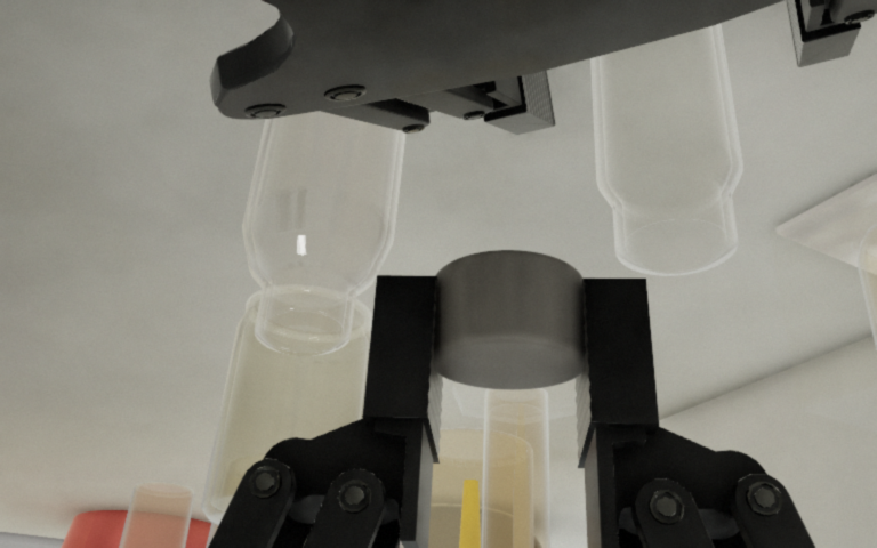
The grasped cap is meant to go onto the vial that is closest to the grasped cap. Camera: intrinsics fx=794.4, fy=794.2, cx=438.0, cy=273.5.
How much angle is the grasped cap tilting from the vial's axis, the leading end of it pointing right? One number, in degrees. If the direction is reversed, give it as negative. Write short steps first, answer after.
Leading end at (508, 282)
10 mm back along its center line: (507, 352)
If it were straight, that would be at (507, 350)
The difference has a component of 0.6 px left
At about 7.7 px/mm, that's 0.6 / 7.7 = 0.1 mm
Its tail end leans asin(0.1 / 10) = 1° that way, so its leading end points right
Answer: 1
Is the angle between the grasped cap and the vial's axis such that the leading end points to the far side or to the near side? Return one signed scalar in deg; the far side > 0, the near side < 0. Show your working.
Leading end at (508, 282)
10 mm back along its center line: (507, 352)
If it were straight, that would be at (507, 350)
The difference has a component of 1.4 px to the far side
At about 3.15 px/mm, that's 1.4 / 3.15 = 0.4 mm
Its tail end leans asin(0.4 / 10) = 2° that way, so its leading end points to the near side
Answer: -2
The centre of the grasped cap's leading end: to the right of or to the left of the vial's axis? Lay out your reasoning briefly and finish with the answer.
Leading end at (508, 282), vial at (677, 257)
Gap along the axis ≈ 4.7 mm
Pushed straight on, it lands at (508, 252)
Its miss has a component of 168.3 px left
Scale that way ≈ 7.42 px/mm
Offset = 168.3 / 7.42 = 22.7 mm
Answer: left
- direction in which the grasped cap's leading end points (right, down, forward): [0.05, -0.90, 0.43]
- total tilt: 3 degrees
